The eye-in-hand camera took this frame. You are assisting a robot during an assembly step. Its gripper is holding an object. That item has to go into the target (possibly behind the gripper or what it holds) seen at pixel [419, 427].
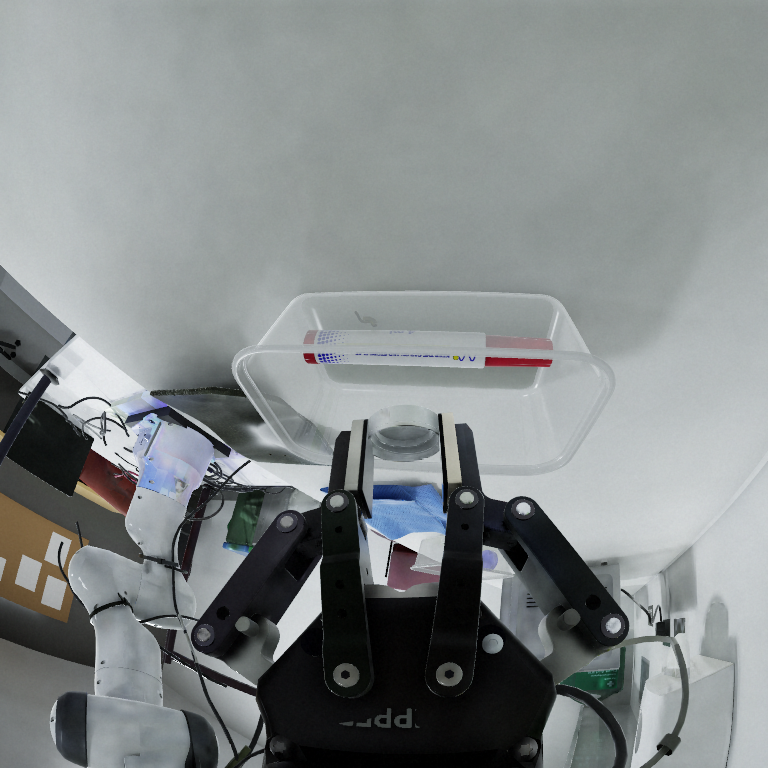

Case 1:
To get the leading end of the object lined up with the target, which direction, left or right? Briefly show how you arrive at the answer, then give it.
Leading end at [404, 424], target at [419, 427]
Gap along the axis ≈ 12.0 mm
Pushed straight in, it lands at [406, 401]
Its miss has a component of 15.5 px left
Scale that way ≈ 2.14 px/mm
Offset = 15.5 / 2.14 = 7.2 mm
Answer: Right

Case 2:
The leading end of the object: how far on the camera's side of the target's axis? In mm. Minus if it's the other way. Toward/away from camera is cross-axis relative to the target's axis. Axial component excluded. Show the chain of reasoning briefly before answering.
Leading end at [404, 424], target at [419, 427]
Gap along the axis ≈ 12.0 mm
Pushed straight in, it lands at [406, 401]
Its miss has a component of 24.6 px closer to the camera
Scale that way ≈ 1.1 px/mm
Offset = 24.6 / 1.1 = 22.4 mm
Answer: 22.4

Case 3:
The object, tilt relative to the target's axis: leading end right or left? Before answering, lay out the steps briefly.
Leading end at [404, 424]
10 mm back along its center line: [404, 445]
If it were straight, that would be at [401, 445]
The difference has a component of 3.1 px right
At about 2.43 px/mm, that's 3.1 / 2.43 = 1.3 mm
Its back end leans asin(1.3 / 10) = 7° that way, so its leading end points left
Answer: Left

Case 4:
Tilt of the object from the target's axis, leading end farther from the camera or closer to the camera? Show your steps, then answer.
If it were straight, the object would be seen about 61° from end-on
It's seen about 59° from end-on
Its back end leans 61 - 59 = 2° closer to the camera, so its leading end points farther from the camera
Answer: Farther

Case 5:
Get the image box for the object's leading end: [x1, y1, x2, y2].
[366, 403, 441, 442]

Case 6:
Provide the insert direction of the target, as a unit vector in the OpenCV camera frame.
[0.13, -0.81, 0.57]

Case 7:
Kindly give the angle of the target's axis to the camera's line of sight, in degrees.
61 degrees

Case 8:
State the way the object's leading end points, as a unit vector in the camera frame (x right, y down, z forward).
[0.01, -0.79, 0.61]

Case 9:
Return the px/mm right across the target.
2.0
